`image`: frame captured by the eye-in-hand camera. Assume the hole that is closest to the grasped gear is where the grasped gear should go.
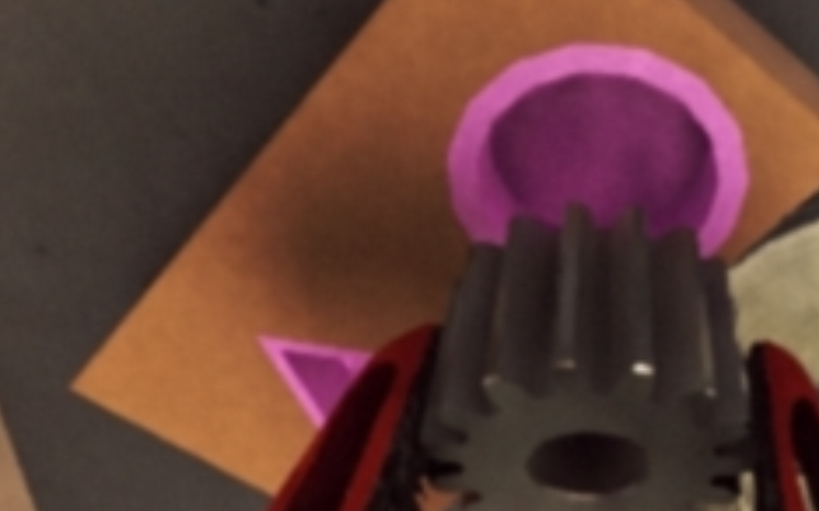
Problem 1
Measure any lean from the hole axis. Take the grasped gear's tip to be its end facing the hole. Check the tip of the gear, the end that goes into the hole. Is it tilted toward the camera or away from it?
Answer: Toward the camera
